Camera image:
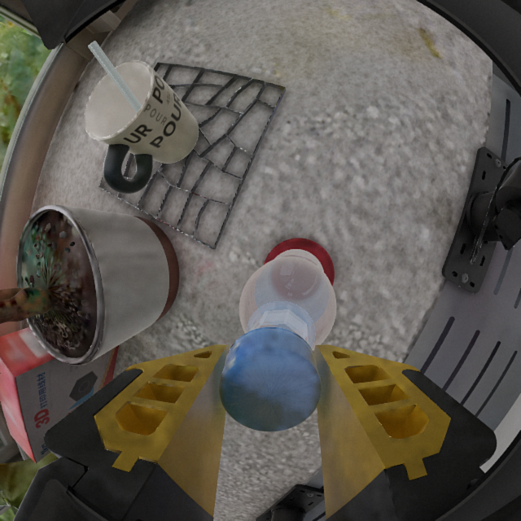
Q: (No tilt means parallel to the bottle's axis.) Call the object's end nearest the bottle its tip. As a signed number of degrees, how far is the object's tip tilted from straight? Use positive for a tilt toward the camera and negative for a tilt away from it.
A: -3°
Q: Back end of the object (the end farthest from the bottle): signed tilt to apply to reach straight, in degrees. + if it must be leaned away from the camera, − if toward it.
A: 3°
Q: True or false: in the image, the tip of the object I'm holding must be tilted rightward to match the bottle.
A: True
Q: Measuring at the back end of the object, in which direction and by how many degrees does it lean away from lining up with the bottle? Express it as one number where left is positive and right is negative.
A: -7°
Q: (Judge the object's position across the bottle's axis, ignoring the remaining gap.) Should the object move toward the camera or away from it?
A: toward
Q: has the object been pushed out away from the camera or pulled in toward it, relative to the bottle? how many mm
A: pushed out away from the camera, 2.0 mm
